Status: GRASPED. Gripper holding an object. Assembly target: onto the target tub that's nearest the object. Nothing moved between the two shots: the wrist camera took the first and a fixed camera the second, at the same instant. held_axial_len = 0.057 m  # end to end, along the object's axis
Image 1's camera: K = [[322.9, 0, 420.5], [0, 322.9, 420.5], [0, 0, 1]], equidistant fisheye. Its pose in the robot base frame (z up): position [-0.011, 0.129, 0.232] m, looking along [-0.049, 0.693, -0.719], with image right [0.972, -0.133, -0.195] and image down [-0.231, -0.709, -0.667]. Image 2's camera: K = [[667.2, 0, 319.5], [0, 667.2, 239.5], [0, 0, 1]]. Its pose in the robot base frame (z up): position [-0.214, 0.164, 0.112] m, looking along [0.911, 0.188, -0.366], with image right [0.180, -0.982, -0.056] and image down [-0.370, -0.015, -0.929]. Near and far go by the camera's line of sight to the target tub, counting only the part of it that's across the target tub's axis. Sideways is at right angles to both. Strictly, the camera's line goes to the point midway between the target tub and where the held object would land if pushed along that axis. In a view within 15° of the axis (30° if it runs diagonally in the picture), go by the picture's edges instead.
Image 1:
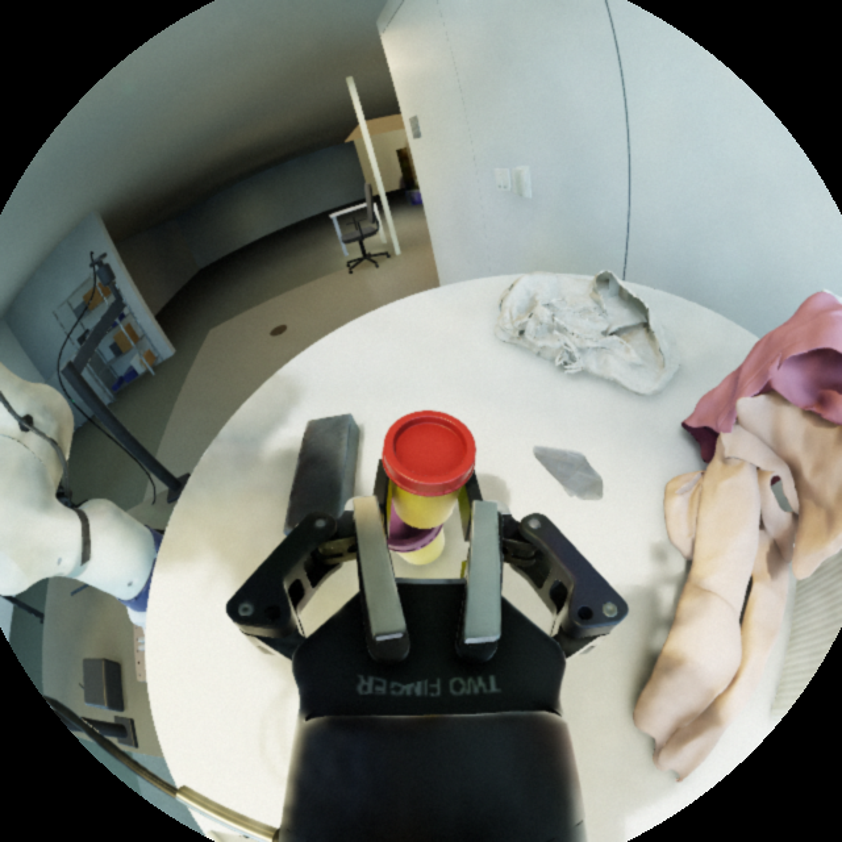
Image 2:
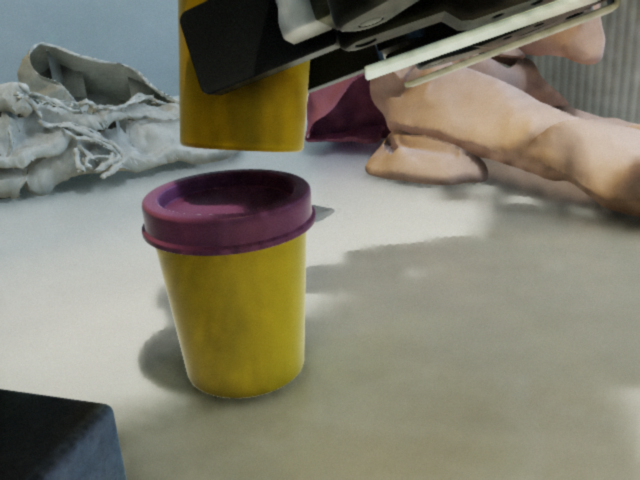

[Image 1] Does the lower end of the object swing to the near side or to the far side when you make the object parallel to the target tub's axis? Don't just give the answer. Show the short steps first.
Lower end at [423, 501]
50 mm back along its center line: [429, 452]
If it were straight, that would be at [403, 451]
The difference has a component of 10.1 px to the near side
At about 1.67 px/mm, that's 10.1 / 1.67 = 6.0 mm
Its tail end leans asin(6.0 / 50) = 7° that way, so its lower end points to the far side
So: Near side
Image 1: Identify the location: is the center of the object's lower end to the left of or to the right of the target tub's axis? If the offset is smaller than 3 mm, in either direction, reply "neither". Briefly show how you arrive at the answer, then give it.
Lower end at [423, 501], target tub at [403, 510]
Gap along the axis ≈ 8.3 mm
Pushed straight on, it lands at [426, 507]
Its miss has a component of 22.1 px right
Scale that way ≈ 1.62 px/mm
Offset = 22.1 / 1.62 = 13.6 mm
So: Right
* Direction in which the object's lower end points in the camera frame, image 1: [-0.04, 0.66, 0.75]
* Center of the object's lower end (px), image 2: [242, 149]
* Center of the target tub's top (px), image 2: [226, 190]
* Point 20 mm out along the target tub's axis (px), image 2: [218, 119]
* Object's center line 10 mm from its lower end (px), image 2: [243, 114]
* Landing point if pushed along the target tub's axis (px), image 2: [245, 176]
